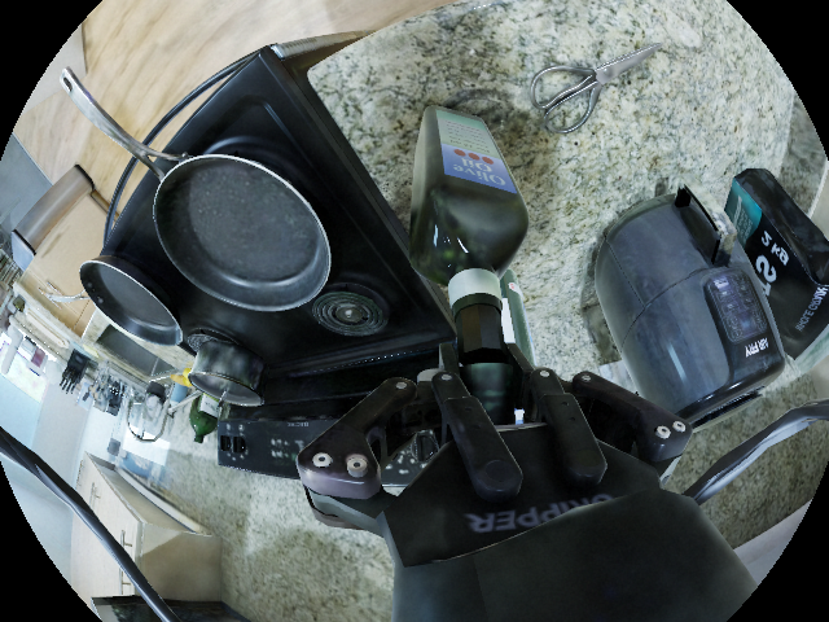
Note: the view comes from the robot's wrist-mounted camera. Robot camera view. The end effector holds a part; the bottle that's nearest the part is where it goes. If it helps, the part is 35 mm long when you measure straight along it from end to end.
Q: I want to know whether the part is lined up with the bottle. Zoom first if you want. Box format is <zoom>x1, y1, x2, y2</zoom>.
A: <zoom>410, 300, 540, 430</zoom>
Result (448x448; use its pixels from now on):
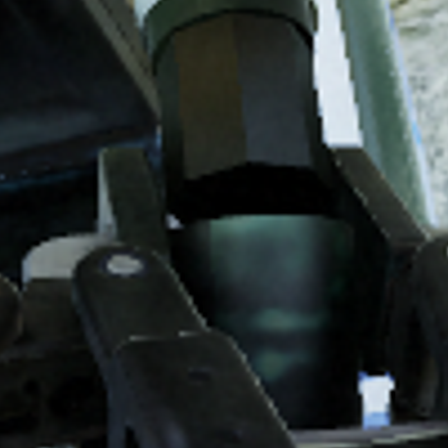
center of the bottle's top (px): [249, 203]
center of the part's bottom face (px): [249, 239]
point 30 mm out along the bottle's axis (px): [267, 394]
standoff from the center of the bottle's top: 5.8 mm
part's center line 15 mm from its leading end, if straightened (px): [258, 334]
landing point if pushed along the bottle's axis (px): [246, 204]
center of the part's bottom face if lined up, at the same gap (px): [253, 237]

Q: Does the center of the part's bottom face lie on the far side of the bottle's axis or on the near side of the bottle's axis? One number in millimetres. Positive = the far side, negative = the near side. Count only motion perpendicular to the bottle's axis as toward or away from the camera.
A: 0.3

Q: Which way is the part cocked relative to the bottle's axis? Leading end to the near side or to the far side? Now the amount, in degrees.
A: near side, 13.0°

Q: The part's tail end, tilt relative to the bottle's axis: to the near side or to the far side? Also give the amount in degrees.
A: far side, 13.0°

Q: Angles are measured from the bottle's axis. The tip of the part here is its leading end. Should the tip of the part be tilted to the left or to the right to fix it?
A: The tip should be tilted to the left.
